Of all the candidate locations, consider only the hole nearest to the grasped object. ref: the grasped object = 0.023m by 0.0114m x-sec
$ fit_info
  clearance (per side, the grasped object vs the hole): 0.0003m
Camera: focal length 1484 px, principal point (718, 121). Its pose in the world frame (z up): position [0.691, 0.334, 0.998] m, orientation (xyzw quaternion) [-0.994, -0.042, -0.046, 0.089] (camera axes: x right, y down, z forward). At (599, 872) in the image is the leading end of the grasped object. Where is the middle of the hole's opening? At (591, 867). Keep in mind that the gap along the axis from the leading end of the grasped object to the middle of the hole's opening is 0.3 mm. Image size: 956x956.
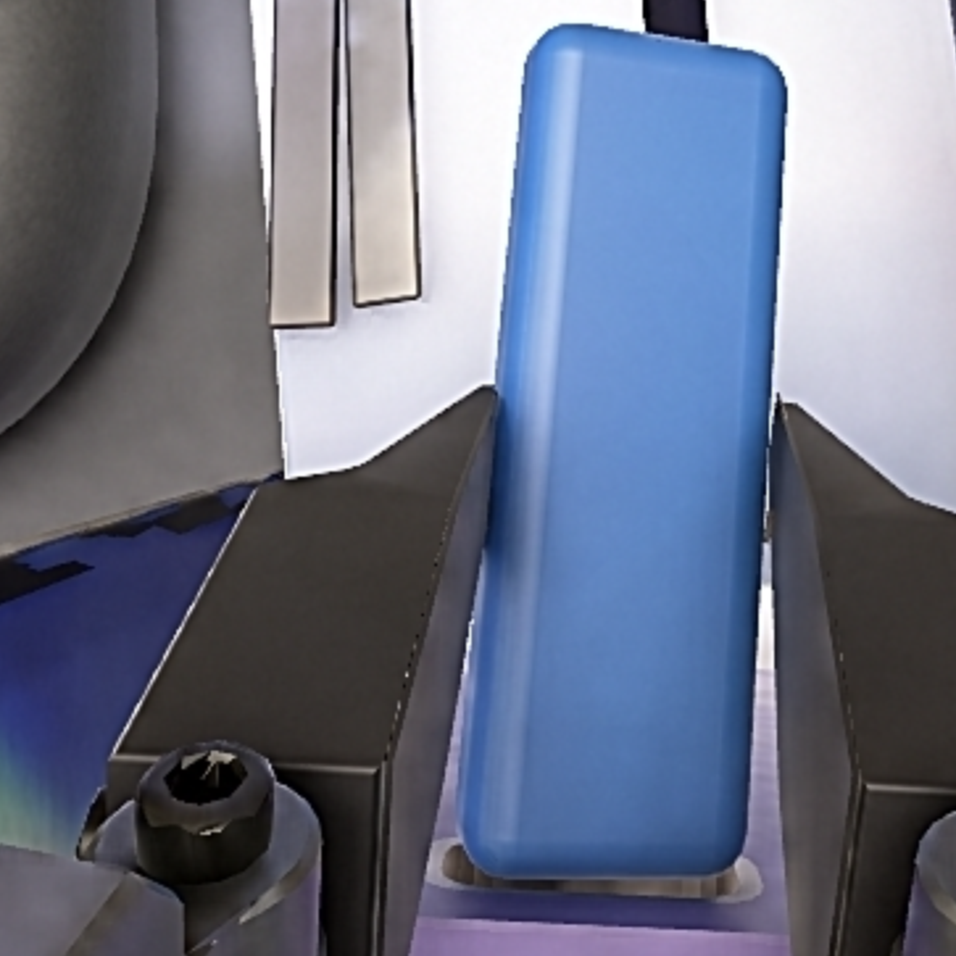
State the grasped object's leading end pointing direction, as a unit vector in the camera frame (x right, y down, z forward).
[-0.07, 0.98, -0.20]
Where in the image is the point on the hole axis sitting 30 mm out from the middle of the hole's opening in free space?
(623, 484)
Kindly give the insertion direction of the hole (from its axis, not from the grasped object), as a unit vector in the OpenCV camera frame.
[-0.08, 0.98, -0.18]
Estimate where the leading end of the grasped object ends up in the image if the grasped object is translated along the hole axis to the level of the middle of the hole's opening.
(599, 876)
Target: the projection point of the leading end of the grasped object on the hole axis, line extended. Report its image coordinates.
(591, 864)
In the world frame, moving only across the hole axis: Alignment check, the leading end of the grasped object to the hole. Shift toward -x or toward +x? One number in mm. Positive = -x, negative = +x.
0.6
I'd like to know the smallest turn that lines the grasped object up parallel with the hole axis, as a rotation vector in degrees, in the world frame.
[1, 0, 0]
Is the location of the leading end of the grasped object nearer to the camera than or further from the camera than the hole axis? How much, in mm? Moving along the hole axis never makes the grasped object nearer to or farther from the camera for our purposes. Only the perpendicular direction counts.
2.0 mm nearer
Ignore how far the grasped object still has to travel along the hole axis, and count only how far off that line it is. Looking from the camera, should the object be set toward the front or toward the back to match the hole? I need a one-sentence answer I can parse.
It should be set toward the back.
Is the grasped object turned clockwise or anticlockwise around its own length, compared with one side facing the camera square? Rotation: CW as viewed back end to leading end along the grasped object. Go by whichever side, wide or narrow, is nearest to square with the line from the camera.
anticlockwise
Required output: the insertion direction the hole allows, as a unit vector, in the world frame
[0.00, -1.00, 0.00]
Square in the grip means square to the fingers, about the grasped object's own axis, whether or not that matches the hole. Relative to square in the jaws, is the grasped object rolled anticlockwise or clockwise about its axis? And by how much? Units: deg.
13.3 degrees anticlockwise
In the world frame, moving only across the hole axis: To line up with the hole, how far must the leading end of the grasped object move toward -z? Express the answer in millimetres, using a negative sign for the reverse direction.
2.0
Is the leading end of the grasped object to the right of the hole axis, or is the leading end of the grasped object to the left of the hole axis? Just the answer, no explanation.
right
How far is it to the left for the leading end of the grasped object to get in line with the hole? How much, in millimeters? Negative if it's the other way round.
0.7
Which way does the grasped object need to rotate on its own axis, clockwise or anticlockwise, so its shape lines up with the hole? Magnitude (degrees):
12.3 degrees clockwise
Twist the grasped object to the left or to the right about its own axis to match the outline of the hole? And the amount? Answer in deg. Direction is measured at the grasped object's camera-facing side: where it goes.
12.3 degrees left
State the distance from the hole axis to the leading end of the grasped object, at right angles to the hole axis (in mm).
2.1
